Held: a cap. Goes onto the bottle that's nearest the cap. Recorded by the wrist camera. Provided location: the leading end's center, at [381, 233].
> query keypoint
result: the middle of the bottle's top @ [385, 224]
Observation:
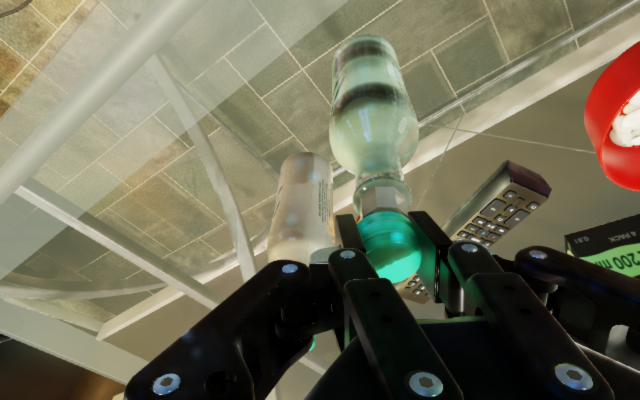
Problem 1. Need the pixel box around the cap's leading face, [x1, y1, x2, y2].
[350, 210, 413, 254]
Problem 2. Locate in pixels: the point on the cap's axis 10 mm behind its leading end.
[386, 252]
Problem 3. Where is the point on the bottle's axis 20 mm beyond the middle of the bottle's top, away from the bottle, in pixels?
[389, 261]
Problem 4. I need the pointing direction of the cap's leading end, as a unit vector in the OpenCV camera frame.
[-0.06, -0.65, 0.76]
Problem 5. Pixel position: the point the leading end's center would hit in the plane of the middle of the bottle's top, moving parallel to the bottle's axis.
[380, 225]
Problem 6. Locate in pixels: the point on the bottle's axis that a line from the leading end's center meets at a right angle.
[386, 233]
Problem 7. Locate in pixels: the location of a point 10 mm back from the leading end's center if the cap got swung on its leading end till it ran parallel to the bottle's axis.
[384, 252]
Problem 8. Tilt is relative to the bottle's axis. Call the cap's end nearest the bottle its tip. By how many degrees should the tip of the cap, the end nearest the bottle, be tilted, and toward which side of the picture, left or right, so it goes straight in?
5° to the right
